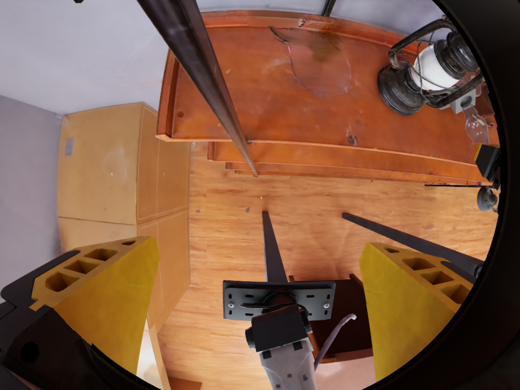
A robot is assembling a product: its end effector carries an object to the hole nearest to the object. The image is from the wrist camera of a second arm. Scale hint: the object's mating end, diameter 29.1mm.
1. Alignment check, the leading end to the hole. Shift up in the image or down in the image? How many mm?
Can't tell exactly from this view: probably between 13 mm up and 2 mm up. I'd look again from closer, or from another side.

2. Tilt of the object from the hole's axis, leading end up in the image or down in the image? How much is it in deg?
13 degrees up

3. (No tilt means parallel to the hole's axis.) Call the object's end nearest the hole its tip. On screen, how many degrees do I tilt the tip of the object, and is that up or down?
13°, down

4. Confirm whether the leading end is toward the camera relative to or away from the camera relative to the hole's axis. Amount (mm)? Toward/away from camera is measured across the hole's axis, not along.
Unclear from this view: somewhere between 9 mm toward and 7 mm away. A closer look or another angle would help.
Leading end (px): (467, 106)
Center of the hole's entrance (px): (466, 101)
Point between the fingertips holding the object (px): (481, 145)
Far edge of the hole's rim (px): (469, 105)
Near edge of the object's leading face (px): (465, 104)
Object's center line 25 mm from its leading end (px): (472, 117)
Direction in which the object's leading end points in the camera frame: [-0.06, -0.96, 0.28]
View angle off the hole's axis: 58 degrees
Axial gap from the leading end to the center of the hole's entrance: 7 mm
